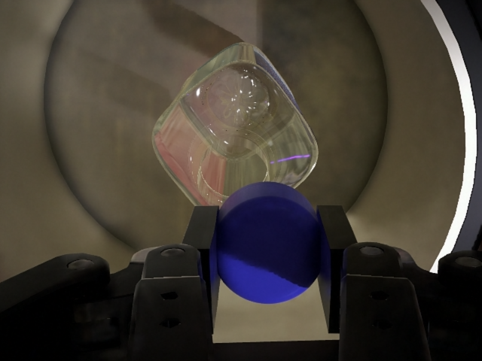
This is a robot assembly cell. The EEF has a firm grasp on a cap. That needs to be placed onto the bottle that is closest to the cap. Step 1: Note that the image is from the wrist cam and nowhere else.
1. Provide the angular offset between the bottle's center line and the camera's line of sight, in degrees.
18

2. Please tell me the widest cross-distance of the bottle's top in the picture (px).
73

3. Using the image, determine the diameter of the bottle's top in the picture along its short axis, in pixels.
68

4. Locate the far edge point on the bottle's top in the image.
(234, 214)

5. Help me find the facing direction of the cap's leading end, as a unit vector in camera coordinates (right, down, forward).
[0.01, -0.22, 0.97]

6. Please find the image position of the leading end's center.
(266, 232)

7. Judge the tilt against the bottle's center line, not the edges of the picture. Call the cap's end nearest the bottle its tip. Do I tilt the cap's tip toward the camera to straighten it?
Yes.

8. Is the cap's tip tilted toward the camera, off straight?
No.

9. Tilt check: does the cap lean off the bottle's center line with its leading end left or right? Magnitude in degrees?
0 deg

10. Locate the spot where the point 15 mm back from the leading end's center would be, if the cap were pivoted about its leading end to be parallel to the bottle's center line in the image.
(268, 253)

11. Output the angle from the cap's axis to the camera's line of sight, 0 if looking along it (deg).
18

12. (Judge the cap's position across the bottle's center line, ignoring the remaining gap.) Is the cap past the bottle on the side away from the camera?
Yes

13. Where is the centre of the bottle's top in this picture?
(233, 180)
